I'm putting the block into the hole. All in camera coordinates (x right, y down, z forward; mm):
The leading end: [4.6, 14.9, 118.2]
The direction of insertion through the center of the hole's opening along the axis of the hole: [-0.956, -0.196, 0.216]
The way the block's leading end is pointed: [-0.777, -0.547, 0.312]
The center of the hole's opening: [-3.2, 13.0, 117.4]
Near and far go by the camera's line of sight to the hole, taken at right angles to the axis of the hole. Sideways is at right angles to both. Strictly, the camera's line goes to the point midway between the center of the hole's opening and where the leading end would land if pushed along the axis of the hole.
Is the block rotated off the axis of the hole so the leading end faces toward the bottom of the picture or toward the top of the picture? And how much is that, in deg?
Up, 23 degrees
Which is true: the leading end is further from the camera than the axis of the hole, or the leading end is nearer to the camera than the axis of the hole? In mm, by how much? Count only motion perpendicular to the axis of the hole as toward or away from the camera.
Further, 3 mm
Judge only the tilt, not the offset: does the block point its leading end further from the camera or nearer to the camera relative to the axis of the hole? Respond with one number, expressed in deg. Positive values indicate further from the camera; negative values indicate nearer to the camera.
+4
